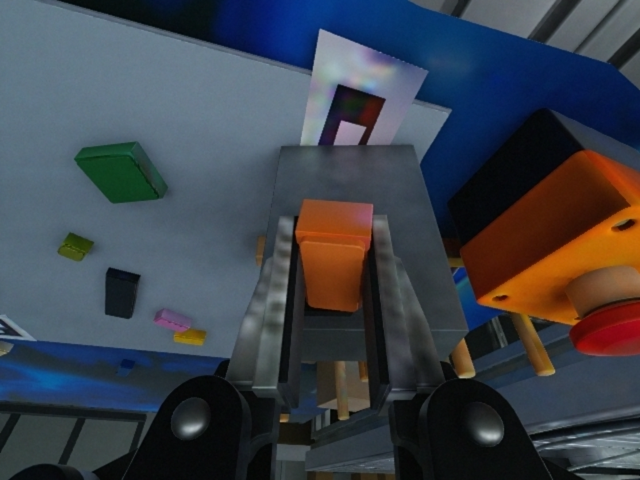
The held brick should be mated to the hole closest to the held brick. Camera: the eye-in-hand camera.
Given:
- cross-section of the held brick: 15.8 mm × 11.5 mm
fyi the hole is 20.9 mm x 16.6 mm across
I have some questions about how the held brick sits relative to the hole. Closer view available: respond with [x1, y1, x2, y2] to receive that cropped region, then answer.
[200, 170, 480, 450]
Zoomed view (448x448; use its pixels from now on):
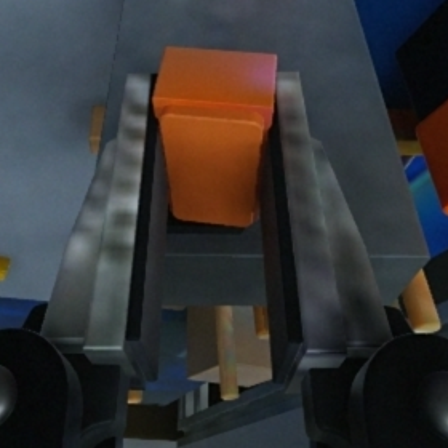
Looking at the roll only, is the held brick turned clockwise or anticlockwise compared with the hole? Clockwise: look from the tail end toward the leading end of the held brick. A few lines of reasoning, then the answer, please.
Across its leading end, its midline runs from [173, 193] to [259, 202]
Matched to the hole, that would run from [172, 198] to [259, 197]
So it's rolled about 7° clockwise
Answer: clockwise
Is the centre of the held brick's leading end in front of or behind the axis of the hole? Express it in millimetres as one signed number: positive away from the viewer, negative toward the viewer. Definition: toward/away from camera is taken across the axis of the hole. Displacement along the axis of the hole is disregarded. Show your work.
Leading end at [215, 197], hole at [189, 190]
Gap along the axis ≈ 13.7 mm
Pushed straight in, it lands at [214, 231]
Its miss has a component of 41.5 px toward the viewer
Scale that way ≈ 4.28 px/mm
Offset = 41.5 / 4.28 = 9.7 mm
Answer: -9.7
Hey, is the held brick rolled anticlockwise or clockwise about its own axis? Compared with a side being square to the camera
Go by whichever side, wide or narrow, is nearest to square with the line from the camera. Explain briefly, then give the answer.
Across its leading end, its midline runs from [173, 193] to [259, 202]
Square to the camera, that would run from [172, 197] to [259, 198]
So it's rolled about 7° clockwise
Answer: clockwise
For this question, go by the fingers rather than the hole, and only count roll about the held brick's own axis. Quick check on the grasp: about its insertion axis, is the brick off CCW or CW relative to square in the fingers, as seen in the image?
CW
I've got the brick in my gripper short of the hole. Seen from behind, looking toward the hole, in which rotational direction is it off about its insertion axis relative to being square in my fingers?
Clockwise
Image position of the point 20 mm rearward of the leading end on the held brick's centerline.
[215, 132]
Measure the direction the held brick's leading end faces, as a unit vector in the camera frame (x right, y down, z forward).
[0.04, 0.63, 0.78]
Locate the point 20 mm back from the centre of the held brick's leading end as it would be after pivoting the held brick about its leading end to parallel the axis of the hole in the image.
[217, 131]
